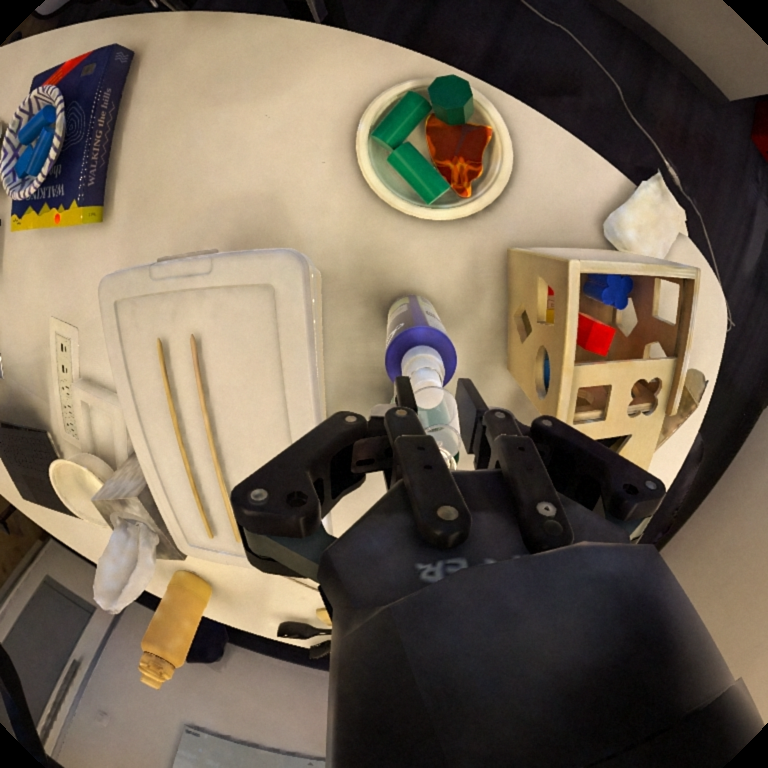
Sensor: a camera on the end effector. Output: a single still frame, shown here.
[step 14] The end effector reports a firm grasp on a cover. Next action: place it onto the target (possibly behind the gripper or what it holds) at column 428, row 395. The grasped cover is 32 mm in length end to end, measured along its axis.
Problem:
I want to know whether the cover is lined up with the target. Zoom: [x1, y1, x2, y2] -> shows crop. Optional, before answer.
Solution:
[400, 340, 530, 470]
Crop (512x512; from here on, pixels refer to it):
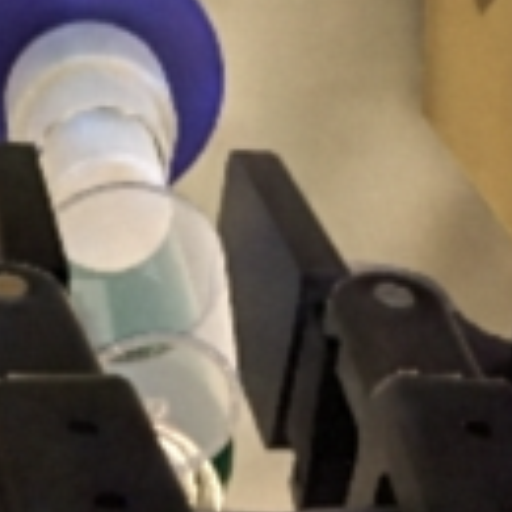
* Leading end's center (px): (122, 274)
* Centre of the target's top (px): (110, 218)
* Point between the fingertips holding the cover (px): (121, 213)
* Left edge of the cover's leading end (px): (21, 295)
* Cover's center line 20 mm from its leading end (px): (142, 355)
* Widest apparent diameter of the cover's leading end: 205 px
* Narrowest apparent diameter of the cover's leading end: 180 px
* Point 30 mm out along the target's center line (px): (131, 326)
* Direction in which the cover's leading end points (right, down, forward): [0.01, -0.40, 0.92]
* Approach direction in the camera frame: [0.03, -0.41, 0.91]
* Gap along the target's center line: 21.9 mm
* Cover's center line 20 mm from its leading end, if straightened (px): (138, 357)
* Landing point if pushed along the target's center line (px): (107, 199)
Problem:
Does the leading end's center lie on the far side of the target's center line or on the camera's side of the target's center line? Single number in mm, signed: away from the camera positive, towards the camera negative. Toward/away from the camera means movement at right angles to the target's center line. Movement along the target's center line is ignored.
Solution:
-2.9
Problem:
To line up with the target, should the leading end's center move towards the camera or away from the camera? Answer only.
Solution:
Away
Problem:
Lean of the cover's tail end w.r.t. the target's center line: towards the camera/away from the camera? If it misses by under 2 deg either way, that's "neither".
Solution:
neither
